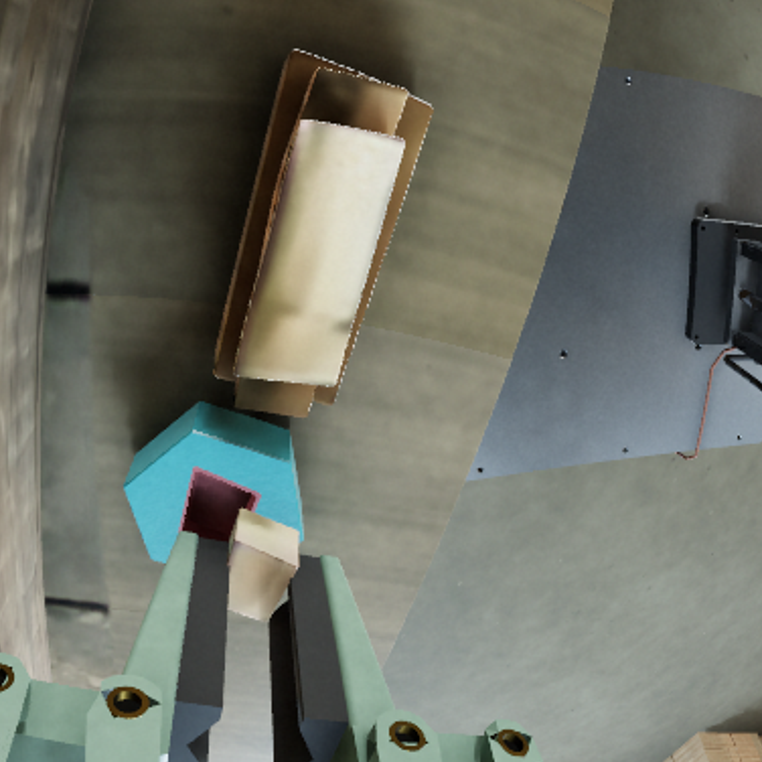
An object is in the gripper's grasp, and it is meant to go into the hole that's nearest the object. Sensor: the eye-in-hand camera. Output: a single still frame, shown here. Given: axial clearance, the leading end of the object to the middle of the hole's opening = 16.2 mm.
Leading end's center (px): [255, 548]
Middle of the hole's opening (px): [214, 514]
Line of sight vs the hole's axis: 37°
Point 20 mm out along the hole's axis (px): [207, 566]
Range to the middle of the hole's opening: 14.4 cm
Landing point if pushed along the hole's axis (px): [257, 507]
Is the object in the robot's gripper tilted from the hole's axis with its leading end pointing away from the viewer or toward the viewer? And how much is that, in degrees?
Toward, 2°
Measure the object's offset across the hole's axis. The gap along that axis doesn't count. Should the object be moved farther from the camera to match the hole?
Yes
